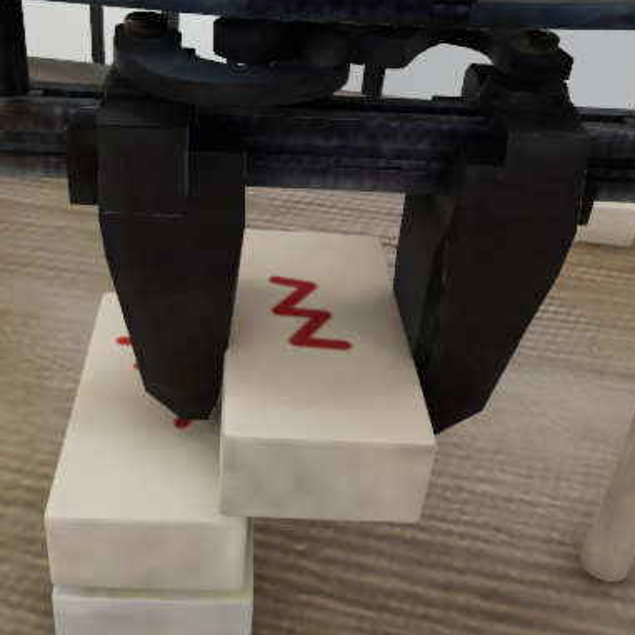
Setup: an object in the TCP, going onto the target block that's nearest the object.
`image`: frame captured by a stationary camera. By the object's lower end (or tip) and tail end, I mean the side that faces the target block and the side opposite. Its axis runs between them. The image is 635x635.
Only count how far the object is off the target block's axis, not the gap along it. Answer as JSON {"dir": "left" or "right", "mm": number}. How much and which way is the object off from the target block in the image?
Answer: {"dir": "right", "mm": 24.4}
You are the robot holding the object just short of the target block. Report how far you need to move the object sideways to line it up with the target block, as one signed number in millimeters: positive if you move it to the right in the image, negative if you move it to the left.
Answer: -24.4 mm
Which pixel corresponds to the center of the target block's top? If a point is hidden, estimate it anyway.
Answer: (163, 387)
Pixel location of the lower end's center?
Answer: (306, 390)
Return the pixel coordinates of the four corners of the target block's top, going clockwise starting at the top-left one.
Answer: (102, 289), (249, 295), (249, 524), (40, 517)
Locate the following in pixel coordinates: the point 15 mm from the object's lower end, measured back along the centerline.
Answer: (314, 317)
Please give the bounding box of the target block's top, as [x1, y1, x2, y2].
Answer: [40, 289, 249, 524]
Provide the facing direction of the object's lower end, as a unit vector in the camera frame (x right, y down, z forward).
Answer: [-0.06, 0.84, 0.53]
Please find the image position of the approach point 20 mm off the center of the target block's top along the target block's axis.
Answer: (163, 287)
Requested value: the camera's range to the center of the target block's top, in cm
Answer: 14.7 cm
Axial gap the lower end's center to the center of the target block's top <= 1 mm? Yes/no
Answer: yes
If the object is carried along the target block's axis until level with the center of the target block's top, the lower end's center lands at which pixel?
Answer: (306, 393)
